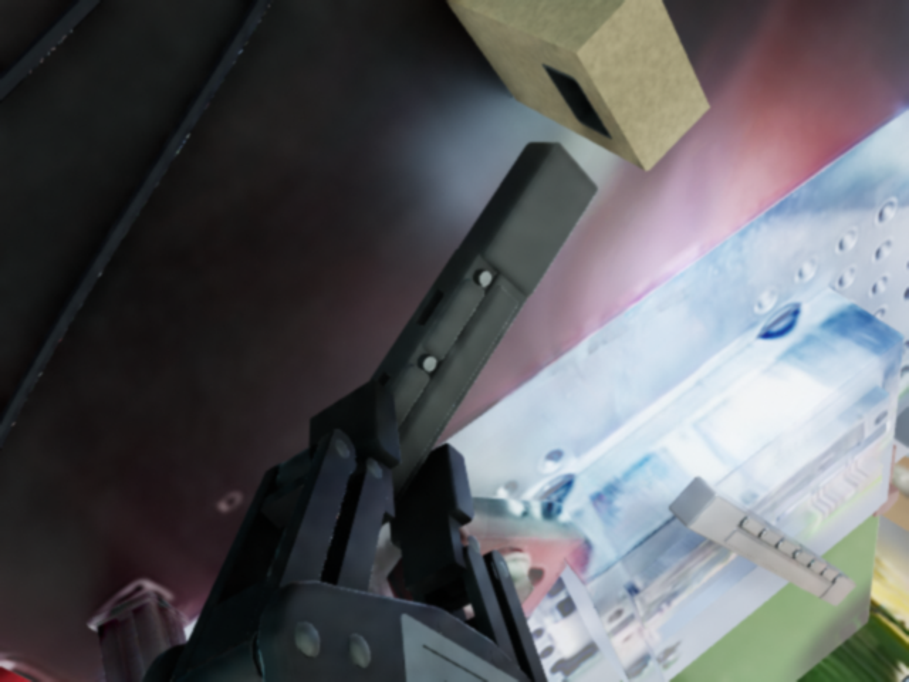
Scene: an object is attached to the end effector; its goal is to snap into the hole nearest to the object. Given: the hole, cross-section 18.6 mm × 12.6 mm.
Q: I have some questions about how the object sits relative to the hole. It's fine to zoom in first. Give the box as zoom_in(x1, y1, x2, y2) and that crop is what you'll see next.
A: zoom_in(190, 0, 650, 460)
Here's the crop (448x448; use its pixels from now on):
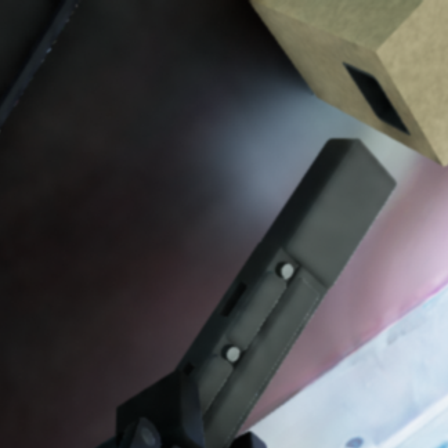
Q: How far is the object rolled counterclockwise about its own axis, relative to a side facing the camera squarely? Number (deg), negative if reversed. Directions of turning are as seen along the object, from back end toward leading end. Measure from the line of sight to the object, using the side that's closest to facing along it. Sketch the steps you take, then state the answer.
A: Across its leading end, its midline runs from (343, 135) to (384, 182)
Square to the camera, that would run from (334, 140) to (394, 179)
So it's rolled about 34° clockwise
So: -34
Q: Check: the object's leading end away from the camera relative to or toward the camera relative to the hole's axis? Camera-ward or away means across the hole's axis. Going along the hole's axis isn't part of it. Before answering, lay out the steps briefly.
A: Leading end at (364, 159), hole at (376, 99)
Gap along the axis ≈ 11.4 mm
Pushed straight in, it lands at (397, 126)
Its miss has a component of 4.5 px away from the camera
Scale that way ≈ 1.12 px/mm
Offset = 4.5 / 1.12 = 4.0 mm
So: away
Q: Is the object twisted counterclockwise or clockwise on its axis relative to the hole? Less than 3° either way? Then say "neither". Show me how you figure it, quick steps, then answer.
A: Across its leading end, its midline runs from (343, 135) to (384, 182)
Matched to the hole, that would run from (348, 136) to (380, 181)
So it's rolled about 10° counterclockwise
So: counterclockwise
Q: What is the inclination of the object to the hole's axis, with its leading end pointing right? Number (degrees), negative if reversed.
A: -10
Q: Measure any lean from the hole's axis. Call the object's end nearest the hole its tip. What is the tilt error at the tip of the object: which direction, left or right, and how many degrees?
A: Left, 10°
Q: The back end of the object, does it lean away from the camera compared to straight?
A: No
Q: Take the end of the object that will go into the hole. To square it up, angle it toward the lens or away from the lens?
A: Toward the lens
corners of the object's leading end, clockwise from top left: (328, 135), (359, 135), (400, 183), (369, 181)
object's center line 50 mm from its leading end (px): (256, 326)
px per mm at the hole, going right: 4.2
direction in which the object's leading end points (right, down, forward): [0.54, -0.83, 0.14]
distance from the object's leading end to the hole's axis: 9.1 mm
